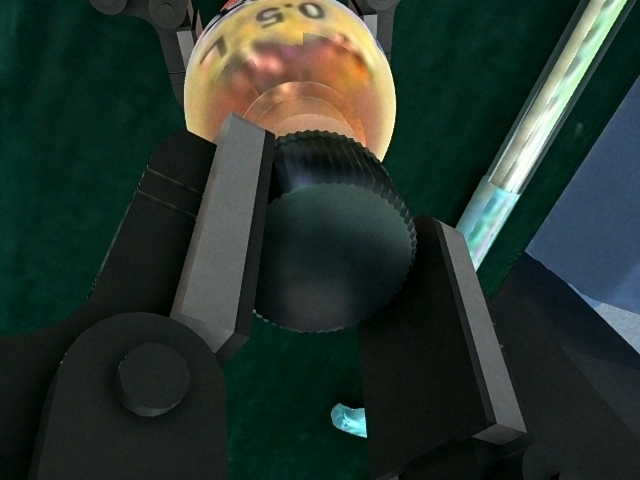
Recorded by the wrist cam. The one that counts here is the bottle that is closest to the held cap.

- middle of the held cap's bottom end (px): [310, 211]
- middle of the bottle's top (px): [309, 173]
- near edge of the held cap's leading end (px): [288, 132]
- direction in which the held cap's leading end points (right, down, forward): [-0.14, -0.51, 0.85]
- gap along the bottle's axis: 18 mm
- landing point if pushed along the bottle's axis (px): [301, 175]
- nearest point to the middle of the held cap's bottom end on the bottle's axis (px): [320, 208]
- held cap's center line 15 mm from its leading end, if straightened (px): [321, 253]

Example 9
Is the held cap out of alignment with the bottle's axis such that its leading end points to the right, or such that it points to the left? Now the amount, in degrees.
0°

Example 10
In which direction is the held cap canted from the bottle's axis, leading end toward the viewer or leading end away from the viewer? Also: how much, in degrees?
toward, 3°

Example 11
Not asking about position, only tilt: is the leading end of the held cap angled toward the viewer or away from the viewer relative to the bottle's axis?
toward
